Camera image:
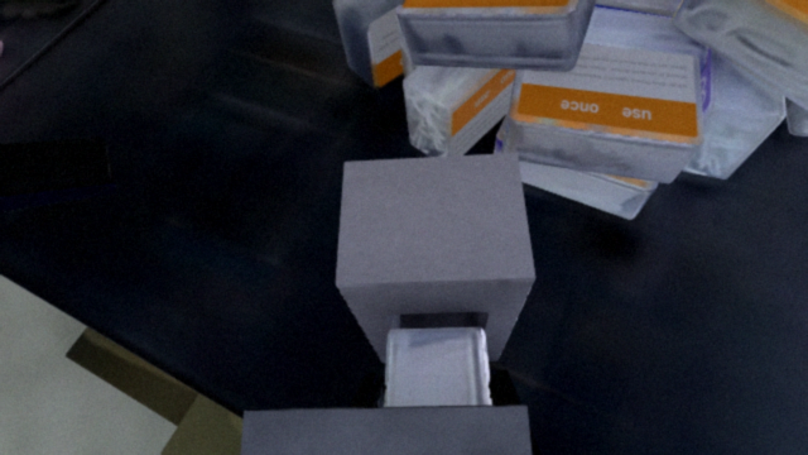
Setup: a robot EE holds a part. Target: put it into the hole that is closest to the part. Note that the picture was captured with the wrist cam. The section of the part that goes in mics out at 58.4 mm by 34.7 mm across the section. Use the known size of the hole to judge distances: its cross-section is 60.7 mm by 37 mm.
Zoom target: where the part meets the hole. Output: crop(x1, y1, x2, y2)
crop(350, 260, 530, 440)
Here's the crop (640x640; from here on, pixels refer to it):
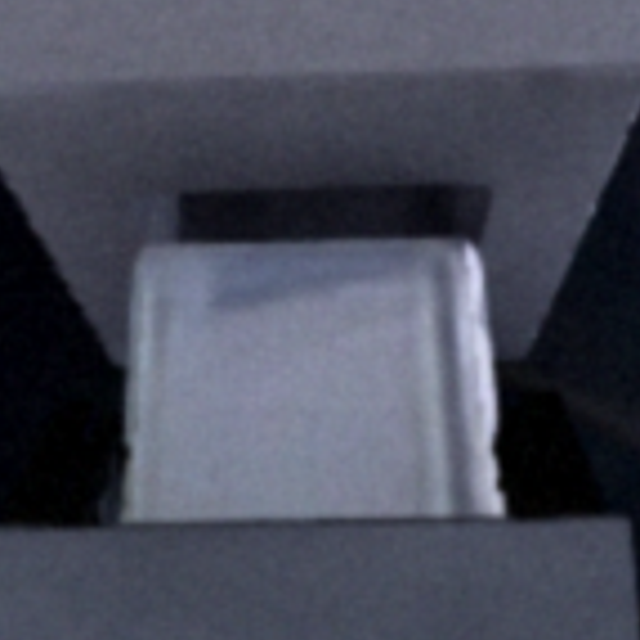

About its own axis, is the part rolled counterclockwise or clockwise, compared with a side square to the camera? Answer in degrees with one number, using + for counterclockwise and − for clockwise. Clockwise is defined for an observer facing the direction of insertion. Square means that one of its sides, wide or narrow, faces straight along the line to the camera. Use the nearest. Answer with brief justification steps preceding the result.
Across its leading end, its midline runs from (171, 353) to (465, 345)
Square to the camera, that would run from (170, 350) to (464, 348)
So it's rolled about 2° counterclockwise
=> 2

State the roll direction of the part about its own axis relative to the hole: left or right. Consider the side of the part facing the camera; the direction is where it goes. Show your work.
Across its leading end, its midline runs from (171, 353) to (465, 345)
Matched to the hole, that would run from (170, 351) to (465, 347)
So it's rolled about 2° left
=> left

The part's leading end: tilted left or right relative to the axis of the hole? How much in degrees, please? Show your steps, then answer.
Leading end at (316, 349)
10 mm back along its center line: (319, 437)
If it were straight, that would be at (320, 443)
The difference has a component of 0.7 px left
At about 9.25 px/mm, that's 0.7 / 9.25 = 0.1 mm
Its back end leans asin(0.1 / 10) = 1° that way, so its leading end points right
=> right, 1°

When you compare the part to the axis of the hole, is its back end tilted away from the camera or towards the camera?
towards
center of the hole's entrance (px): (314, 267)
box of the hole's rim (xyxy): [124, 182, 496, 330]
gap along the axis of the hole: 9.8 mm
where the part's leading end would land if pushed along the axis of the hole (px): (313, 262)
